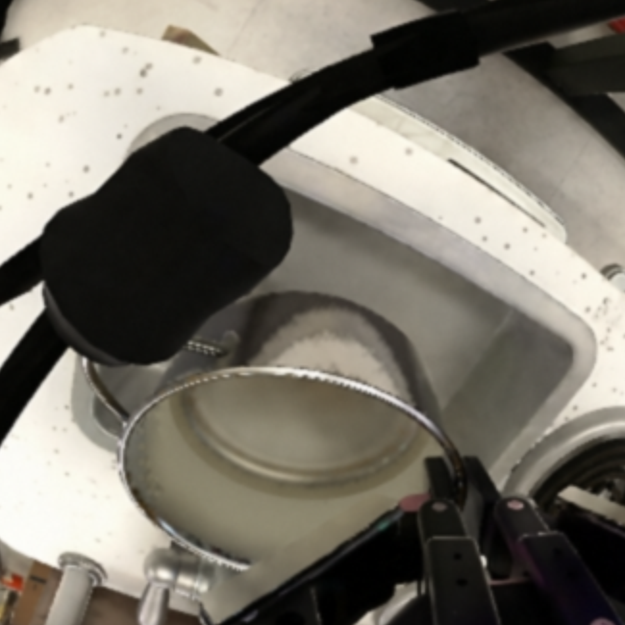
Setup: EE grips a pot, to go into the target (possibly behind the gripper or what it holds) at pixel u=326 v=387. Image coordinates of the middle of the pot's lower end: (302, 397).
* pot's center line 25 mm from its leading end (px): (297, 436)
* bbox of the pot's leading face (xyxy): [193, 297, 417, 468]
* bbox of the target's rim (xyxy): [89, 139, 582, 537]
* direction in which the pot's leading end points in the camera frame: [0.03, -0.69, 0.72]
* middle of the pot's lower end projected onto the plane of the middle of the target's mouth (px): (303, 383)
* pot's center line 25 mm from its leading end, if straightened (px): (301, 429)

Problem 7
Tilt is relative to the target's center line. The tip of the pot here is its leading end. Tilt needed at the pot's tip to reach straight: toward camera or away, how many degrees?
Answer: Away, 9°

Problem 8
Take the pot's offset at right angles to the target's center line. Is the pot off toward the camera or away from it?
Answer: toward

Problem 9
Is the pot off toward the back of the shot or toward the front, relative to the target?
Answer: Toward the front

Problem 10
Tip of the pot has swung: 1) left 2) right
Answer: 2
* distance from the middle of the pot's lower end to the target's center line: 12 mm
